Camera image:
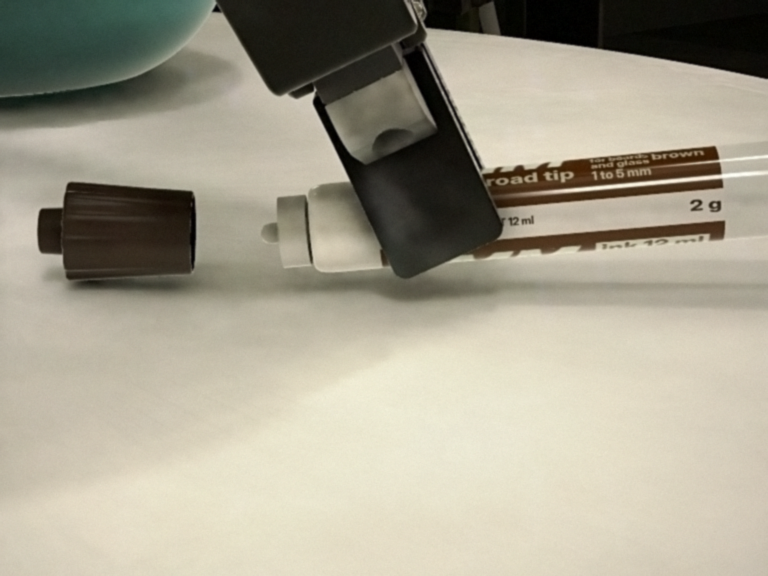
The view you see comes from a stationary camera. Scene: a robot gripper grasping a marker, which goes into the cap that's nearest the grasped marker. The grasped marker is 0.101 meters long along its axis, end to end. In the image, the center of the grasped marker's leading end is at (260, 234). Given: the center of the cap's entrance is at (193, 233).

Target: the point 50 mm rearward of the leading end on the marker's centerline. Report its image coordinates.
(524, 210)

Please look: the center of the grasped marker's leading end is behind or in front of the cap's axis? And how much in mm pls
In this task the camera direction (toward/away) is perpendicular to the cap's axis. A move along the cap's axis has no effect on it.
Unclear from this view: somewhere between 7.0 mm in front and 5.0 mm behind. I'd look again from closer, or from another side.

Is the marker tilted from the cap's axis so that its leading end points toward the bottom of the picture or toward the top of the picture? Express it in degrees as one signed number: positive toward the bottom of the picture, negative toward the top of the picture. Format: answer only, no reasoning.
6

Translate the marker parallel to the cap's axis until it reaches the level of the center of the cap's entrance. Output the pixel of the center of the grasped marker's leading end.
(193, 233)

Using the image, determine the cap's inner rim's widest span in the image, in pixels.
76 px

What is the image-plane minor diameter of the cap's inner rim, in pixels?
5 px

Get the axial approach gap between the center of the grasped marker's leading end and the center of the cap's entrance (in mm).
12.7 mm

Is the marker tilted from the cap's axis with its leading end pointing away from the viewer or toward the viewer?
Away

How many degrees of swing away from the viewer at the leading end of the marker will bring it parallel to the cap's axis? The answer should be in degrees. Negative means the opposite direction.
-3

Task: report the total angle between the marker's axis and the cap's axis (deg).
7 degrees
